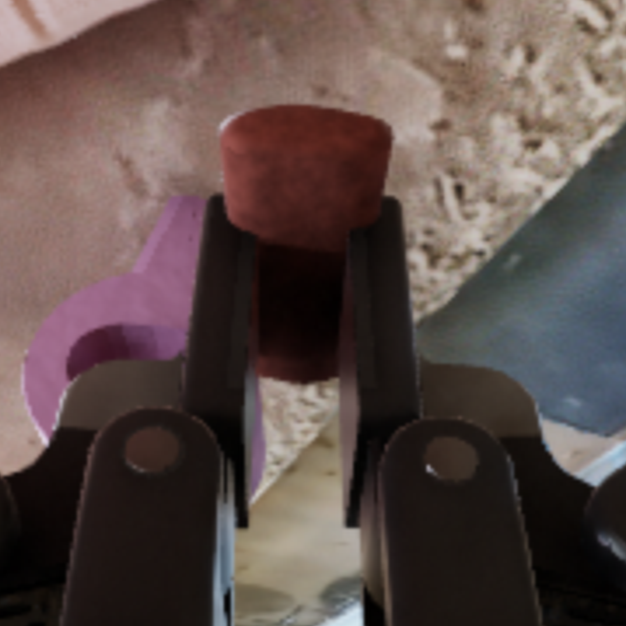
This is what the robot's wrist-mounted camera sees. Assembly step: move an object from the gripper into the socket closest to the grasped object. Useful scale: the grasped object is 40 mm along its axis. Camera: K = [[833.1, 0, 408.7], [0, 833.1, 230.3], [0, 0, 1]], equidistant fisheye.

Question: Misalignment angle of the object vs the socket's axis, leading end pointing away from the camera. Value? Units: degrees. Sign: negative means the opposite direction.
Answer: -5
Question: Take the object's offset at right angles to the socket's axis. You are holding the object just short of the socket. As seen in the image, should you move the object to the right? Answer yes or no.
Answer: No
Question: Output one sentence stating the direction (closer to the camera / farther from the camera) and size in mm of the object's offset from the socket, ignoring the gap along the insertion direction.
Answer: The object is 9.3 mm closer to the camera.
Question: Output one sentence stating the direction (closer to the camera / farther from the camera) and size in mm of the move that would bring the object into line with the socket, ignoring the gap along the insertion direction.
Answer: Move it 9.3 mm farther from the camera.
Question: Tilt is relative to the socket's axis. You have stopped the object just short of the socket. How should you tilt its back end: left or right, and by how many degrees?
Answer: Left, 2°
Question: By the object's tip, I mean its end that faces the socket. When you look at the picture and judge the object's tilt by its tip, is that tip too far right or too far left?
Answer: The tip is too far left.
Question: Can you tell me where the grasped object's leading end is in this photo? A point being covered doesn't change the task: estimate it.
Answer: x=297, y=355
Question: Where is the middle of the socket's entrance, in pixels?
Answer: x=137, y=362
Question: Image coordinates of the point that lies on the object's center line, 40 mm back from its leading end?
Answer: x=306, y=126
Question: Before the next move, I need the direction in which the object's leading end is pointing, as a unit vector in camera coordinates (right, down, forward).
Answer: [-0.12, 0.75, 0.65]
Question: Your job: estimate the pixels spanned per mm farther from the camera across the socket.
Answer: 5.2
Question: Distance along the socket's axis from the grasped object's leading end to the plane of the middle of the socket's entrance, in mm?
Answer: 9.1 mm
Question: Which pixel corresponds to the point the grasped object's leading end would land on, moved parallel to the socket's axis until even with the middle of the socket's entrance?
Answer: x=298, y=389
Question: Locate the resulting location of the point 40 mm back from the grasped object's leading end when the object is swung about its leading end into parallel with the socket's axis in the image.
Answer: x=297, y=145
